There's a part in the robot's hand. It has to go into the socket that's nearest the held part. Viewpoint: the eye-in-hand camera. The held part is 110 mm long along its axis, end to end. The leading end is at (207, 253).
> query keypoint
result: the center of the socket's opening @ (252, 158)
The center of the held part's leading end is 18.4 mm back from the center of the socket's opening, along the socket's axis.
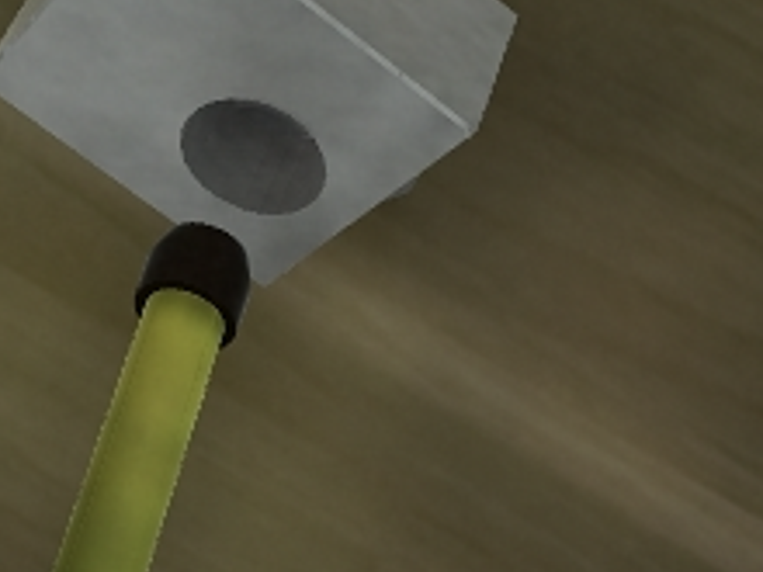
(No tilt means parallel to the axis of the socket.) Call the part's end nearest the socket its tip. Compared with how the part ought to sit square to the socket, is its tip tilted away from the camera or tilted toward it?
Toward it
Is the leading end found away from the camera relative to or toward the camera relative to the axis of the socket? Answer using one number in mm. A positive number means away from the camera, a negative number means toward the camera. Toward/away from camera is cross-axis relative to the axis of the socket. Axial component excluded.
-3.3
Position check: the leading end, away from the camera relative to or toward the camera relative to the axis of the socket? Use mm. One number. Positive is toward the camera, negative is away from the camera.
3.3
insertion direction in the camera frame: [0.32, -0.74, 0.59]
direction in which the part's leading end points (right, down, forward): [0.32, -0.77, 0.55]
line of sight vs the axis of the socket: 48 degrees
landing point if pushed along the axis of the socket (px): (259, 140)
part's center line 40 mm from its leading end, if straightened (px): (71, 549)
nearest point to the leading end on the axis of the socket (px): (201, 270)
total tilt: 3 degrees
